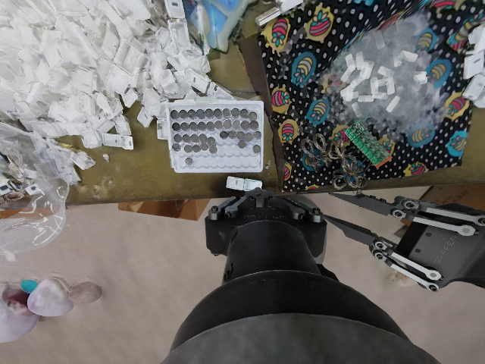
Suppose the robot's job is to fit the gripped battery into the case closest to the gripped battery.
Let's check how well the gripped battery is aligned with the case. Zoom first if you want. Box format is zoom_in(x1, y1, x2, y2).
zoom_in(210, 140, 310, 240)
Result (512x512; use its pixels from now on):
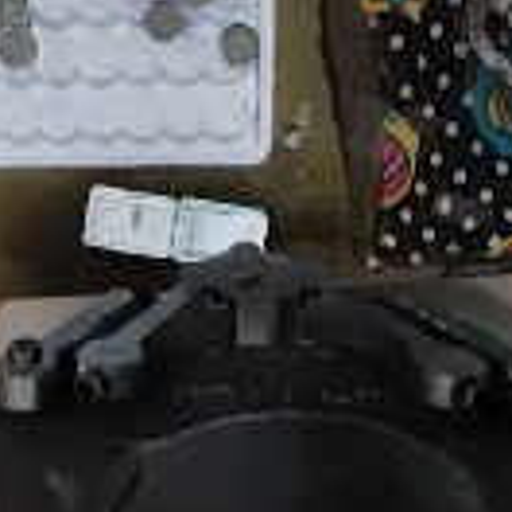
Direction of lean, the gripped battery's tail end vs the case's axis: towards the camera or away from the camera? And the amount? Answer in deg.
Can't tell exactly from this view: somewhere between 5 degrees towards and 77 degrees away. I'd look again from closer, or from another side.
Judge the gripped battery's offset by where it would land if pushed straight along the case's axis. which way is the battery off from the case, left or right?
right
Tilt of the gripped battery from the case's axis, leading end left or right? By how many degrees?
Hard to tell from this view: somewhere between 22 degrees left and 59 degrees right. A closer look or another angle would help.
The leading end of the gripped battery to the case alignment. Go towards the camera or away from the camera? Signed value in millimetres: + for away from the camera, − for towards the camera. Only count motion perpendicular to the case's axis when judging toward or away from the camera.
-2.7
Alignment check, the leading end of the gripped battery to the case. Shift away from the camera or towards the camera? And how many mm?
Towards, 2.7 mm
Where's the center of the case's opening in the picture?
(219, 238)
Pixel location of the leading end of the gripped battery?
(244, 256)
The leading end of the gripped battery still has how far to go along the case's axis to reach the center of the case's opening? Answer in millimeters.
Unclear at this size: about 6 to 31 mm. A closer look would help.
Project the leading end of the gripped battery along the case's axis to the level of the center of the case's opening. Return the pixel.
(242, 244)
